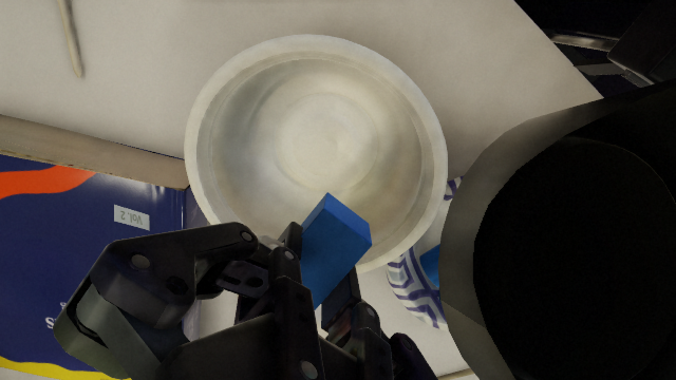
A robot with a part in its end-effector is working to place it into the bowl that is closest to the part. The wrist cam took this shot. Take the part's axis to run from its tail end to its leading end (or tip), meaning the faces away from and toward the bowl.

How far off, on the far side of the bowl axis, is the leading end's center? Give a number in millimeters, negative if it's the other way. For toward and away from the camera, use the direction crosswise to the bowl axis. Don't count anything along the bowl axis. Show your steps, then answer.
Leading end at (315, 247), bowl at (312, 176)
Gap along the axis ≈ 25.5 mm
Pushed straight in, it lands at (321, 223)
Its miss has a component of 42.3 px farther from the camera
Scale that way ≈ 1.42 px/mm
Offset = 42.3 / 1.42 = 29.8 mm
Answer: 29.8

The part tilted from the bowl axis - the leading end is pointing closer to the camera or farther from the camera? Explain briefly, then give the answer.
If it were straight, the part would be seen about 37° from end-on
It's seen about 24° from end-on
Its tail end leans 37 - 24 = 13° closer to the camera, so its leading end points farther from the camera
Answer: farther
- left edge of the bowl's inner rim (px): (196, 144)
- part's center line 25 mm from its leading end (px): (311, 267)
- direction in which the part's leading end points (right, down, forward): [0.03, -0.25, 0.97]
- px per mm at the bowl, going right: 1.7
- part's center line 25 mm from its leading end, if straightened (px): (309, 276)
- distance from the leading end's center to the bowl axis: 32.4 mm
